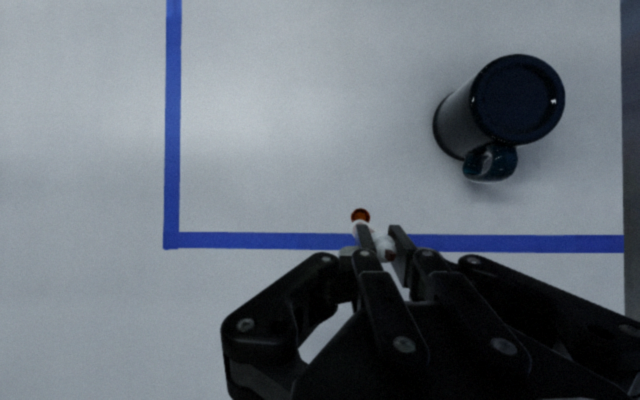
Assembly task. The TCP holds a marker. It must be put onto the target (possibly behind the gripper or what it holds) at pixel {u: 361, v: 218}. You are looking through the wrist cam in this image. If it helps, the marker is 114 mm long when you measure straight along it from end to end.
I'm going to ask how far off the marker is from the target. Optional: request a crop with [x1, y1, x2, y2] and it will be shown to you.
[310, 170, 410, 270]
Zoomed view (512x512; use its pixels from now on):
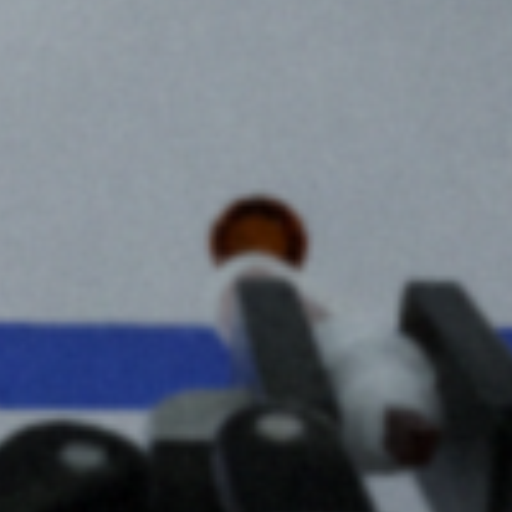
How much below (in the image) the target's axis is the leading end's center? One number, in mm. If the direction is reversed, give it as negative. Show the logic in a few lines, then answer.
Leading end at (254, 301), target at (261, 245)
Gap along the axis ≈ 4.3 mm
Pushed straight on, it lands at (252, 298)
Its miss has a component of 53.0 px down in the image
Scale that way ≈ 5.43 px/mm
Offset = 53.0 / 5.43 = 9.8 mm
Answer: 9.8
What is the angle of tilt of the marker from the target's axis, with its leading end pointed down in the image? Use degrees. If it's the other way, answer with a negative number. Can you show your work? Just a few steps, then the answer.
Leading end at (254, 301)
50 mm back along its center line: (304, 345)
If it were straight, that would be at (287, 336)
The difference has a component of 9.3 px down in the image
At about 6.97 px/mm, that's 9.3 / 6.97 = 1.3 mm
Its tail end leans asin(1.3 / 50) = 1° that way, so its leading end points up in the image
Answer: -1
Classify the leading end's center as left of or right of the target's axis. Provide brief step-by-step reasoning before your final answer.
Leading end at (254, 301), target at (261, 245)
Gap along the axis ≈ 4.3 mm
Pushed straight on, it lands at (252, 298)
Its miss has a component of 9.6 px left
Scale that way ≈ 5.47 px/mm
Offset = 9.6 / 5.47 = 1.8 mm
Answer: Left
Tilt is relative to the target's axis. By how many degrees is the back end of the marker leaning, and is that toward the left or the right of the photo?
3°, toward the right.
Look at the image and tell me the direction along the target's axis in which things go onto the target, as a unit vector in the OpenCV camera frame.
[0.06, 0.01, 1.00]
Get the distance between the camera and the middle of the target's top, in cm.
25.0 cm
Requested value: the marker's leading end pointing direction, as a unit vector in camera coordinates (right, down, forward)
[0.01, -0.02, 1.00]
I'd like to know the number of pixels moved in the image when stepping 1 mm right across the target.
5.5
